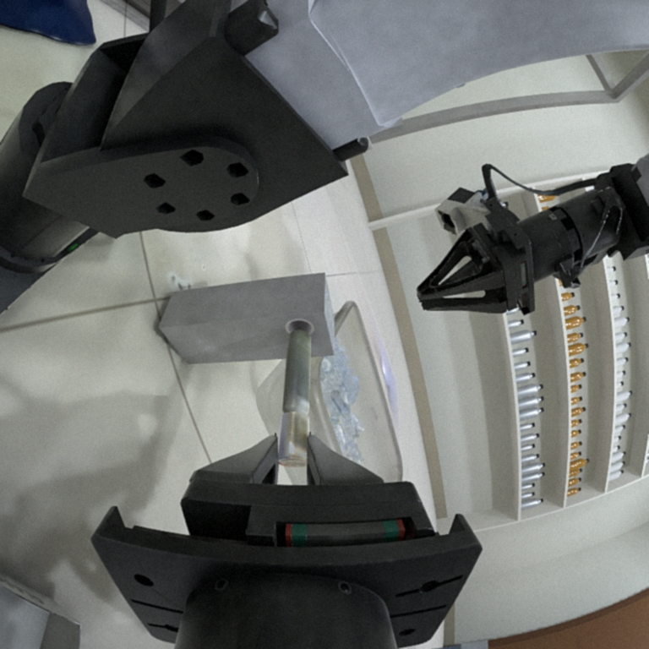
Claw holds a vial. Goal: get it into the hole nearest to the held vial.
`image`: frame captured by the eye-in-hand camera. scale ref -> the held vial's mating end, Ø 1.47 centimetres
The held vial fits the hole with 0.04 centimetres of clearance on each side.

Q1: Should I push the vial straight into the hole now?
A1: No. Move the vial 2 mm towards the camera. Then push it straight in.
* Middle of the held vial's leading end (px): (299, 336)
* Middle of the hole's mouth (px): (299, 328)
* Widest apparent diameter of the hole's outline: 24 px
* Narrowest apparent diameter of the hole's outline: 15 px
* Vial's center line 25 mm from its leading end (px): (297, 369)
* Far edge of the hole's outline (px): (299, 335)
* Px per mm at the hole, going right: 1.6
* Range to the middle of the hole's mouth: 20.9 cm
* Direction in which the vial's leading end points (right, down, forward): [0.00, -0.75, 0.66]
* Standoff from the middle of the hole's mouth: 5 mm
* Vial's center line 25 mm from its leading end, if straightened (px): (297, 370)
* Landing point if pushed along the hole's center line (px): (300, 330)
